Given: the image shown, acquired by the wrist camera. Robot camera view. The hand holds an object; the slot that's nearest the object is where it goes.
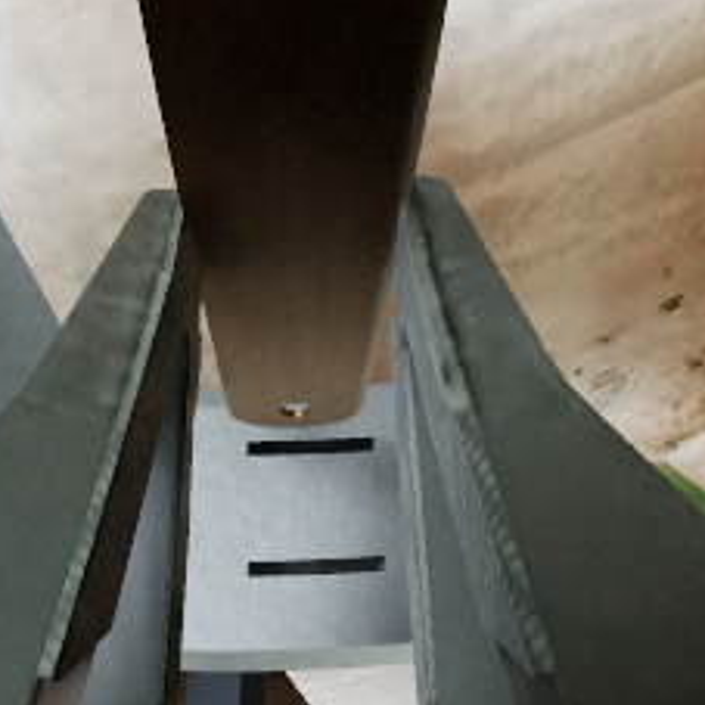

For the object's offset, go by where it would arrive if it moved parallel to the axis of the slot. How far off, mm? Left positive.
3.0 mm

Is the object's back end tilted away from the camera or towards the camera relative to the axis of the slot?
towards

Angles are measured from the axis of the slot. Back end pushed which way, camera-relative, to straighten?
Away from the camera.

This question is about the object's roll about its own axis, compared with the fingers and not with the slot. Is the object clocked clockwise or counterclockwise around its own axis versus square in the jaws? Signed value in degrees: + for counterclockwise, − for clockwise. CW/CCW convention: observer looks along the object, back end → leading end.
0.9

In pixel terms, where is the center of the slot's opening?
(311, 447)

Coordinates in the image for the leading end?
(296, 424)

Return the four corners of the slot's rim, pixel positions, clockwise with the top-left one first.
(246, 441), (374, 436), (375, 450), (246, 455)

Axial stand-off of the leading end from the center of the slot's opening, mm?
10.7 mm

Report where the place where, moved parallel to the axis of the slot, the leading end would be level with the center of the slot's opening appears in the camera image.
(295, 444)

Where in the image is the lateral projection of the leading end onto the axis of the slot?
(312, 427)

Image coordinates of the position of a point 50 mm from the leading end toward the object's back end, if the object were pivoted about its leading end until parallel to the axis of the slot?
(299, 294)
